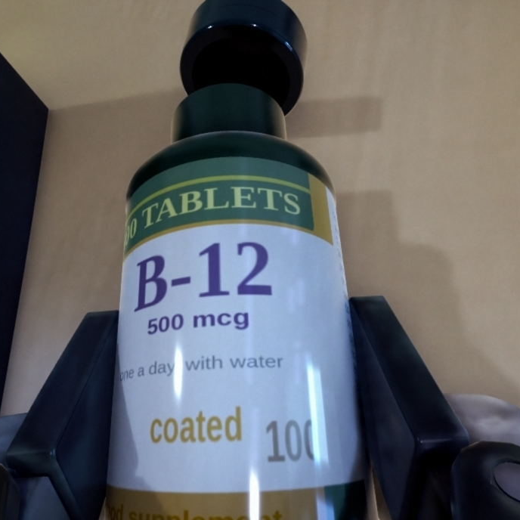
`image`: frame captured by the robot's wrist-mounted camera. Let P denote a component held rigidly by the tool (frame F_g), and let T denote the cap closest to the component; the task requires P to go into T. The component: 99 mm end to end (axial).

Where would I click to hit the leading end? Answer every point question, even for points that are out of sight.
(228, 130)

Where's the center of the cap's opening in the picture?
(240, 84)

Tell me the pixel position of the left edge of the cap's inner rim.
(191, 72)

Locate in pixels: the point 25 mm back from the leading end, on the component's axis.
(230, 210)

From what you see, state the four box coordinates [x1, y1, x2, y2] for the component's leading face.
[171, 83, 284, 166]

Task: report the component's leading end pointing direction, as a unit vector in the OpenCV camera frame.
[-0.03, -0.94, 0.34]

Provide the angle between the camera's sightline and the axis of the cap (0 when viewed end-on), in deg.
43

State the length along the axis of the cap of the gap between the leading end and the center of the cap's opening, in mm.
27

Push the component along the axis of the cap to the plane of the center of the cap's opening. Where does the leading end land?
(242, 59)

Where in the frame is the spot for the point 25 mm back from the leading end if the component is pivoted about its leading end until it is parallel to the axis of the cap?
(213, 209)

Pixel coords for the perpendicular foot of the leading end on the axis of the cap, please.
(227, 152)

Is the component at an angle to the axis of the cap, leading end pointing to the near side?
no

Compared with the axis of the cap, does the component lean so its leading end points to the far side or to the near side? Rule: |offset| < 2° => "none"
none

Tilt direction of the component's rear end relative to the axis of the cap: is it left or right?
right

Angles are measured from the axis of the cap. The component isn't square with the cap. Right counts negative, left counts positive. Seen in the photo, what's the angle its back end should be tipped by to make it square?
10°

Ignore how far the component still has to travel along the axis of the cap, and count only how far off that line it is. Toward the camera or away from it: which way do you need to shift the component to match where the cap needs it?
Away

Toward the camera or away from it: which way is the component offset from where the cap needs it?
Toward
